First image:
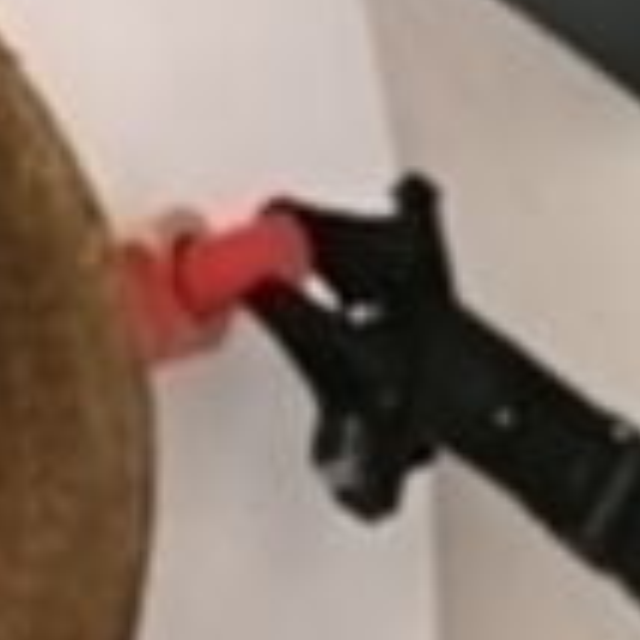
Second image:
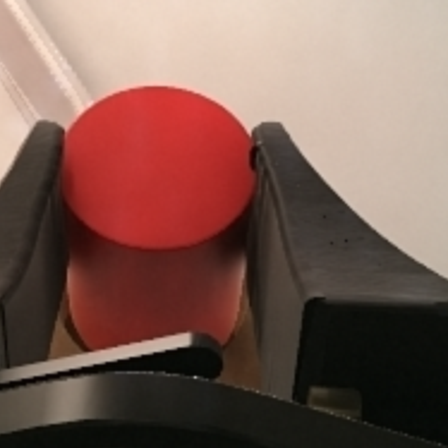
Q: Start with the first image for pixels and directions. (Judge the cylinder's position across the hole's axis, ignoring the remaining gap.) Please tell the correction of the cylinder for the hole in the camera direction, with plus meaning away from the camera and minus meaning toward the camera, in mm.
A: -3 mm
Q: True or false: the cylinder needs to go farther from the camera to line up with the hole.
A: False
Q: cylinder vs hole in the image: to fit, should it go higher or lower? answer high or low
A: high
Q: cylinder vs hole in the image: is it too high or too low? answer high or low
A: low
